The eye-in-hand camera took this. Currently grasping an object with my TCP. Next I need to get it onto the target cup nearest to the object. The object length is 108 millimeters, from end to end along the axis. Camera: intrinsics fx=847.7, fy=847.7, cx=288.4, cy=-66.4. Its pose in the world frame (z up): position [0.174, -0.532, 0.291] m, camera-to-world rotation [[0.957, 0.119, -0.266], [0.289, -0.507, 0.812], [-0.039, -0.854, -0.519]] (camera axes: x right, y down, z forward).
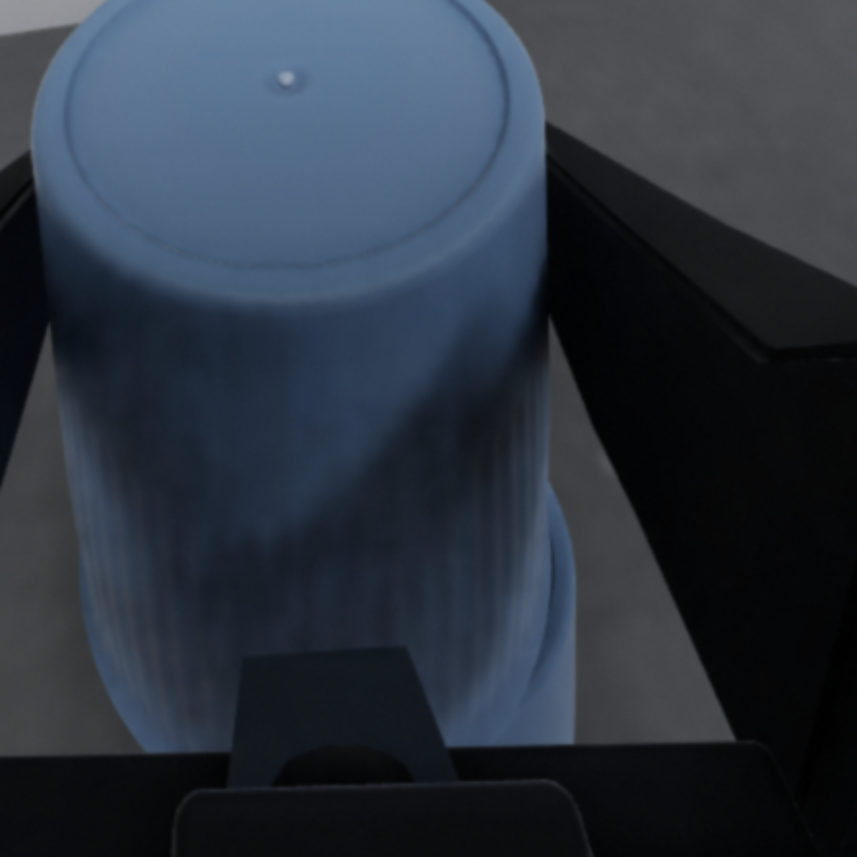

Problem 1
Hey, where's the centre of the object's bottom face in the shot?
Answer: (312, 507)
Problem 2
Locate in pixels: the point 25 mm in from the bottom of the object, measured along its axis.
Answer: (308, 439)
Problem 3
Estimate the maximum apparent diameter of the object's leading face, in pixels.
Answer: 538
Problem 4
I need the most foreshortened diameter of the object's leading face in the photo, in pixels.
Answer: 468
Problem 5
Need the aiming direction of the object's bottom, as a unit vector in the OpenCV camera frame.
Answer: [0.04, 0.83, 0.56]
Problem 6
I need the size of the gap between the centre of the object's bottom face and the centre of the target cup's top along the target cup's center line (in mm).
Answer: 12.0
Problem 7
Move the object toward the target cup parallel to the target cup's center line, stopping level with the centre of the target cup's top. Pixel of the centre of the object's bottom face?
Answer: (313, 538)
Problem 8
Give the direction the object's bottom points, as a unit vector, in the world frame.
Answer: [-0.01, 0.04, -1.00]
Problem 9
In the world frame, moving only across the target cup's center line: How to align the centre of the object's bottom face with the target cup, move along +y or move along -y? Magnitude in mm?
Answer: 6.5 mm +y
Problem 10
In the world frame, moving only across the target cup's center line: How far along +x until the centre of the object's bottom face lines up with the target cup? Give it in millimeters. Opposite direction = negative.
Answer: +19.3
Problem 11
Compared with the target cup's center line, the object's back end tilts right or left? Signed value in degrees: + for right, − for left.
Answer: 0
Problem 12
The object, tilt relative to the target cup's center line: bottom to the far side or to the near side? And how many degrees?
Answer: 2° to the far side
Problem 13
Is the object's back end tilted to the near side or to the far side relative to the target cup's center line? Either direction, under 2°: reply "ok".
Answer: near side
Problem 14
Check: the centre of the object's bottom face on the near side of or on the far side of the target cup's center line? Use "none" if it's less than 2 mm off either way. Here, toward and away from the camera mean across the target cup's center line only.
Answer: near side
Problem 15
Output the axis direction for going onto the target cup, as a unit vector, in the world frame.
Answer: [0.00, 0.00, -1.00]
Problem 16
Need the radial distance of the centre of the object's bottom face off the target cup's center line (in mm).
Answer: 20.4
